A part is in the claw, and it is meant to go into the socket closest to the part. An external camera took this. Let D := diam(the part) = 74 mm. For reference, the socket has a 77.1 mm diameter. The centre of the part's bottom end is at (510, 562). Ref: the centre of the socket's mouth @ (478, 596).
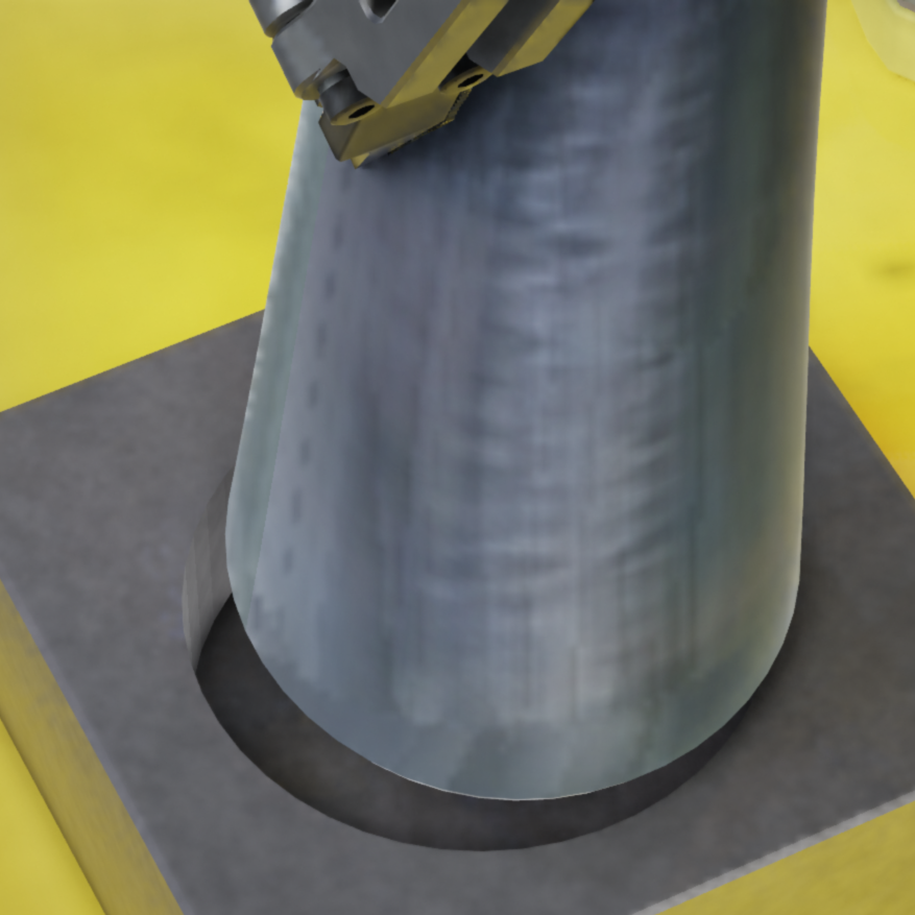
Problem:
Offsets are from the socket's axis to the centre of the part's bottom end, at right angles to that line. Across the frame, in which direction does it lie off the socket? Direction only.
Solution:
right
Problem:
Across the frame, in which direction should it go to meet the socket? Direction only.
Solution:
left
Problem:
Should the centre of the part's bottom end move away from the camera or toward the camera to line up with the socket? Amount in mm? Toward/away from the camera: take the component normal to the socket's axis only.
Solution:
2 mm toward
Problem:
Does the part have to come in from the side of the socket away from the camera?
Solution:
Yes
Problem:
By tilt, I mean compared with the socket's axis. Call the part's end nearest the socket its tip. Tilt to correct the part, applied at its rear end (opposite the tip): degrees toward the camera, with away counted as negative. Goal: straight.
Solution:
-4.5°
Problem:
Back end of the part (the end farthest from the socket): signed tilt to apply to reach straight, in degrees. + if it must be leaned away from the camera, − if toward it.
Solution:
4.5°
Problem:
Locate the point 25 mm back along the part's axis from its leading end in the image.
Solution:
(523, 461)
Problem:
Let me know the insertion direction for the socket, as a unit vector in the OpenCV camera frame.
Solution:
[-0.01, 0.58, 0.81]
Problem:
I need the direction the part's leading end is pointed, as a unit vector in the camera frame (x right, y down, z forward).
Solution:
[-0.06, 0.52, 0.85]
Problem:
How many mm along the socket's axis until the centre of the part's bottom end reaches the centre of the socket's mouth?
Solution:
5 mm
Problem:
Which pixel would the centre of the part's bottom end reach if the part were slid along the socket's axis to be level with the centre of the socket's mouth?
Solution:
(510, 584)
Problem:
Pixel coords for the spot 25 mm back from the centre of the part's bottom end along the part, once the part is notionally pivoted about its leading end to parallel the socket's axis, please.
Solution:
(513, 447)
